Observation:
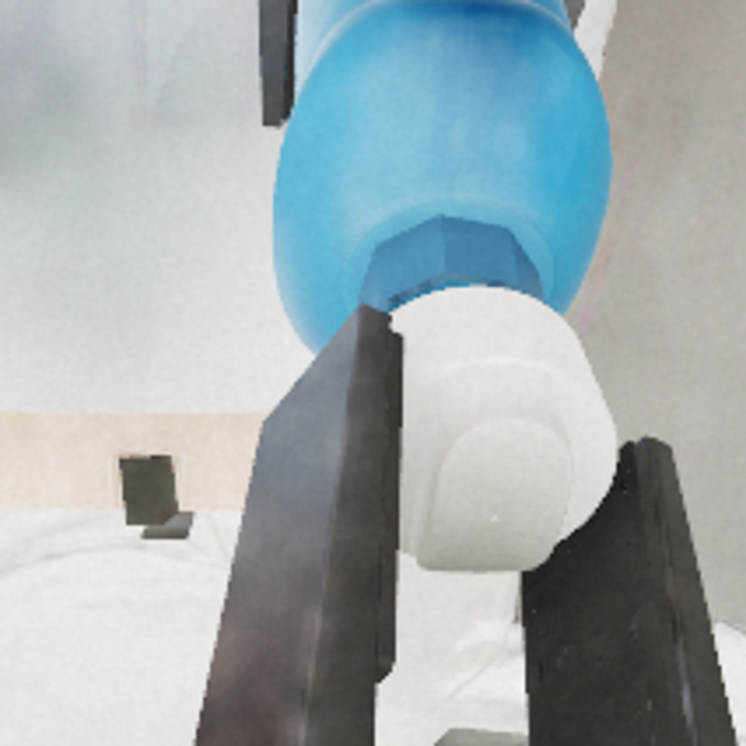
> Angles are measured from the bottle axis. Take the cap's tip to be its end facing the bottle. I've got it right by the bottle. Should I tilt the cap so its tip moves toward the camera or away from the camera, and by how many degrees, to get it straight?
Tip toward the camera, 10°
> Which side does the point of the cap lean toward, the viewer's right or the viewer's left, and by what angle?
The viewer's left, 3°
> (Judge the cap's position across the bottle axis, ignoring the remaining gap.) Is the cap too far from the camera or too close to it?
Too close to the camera, by 5.7 mm.
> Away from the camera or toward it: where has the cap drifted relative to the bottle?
Toward it
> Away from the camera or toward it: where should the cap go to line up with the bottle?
Away from it
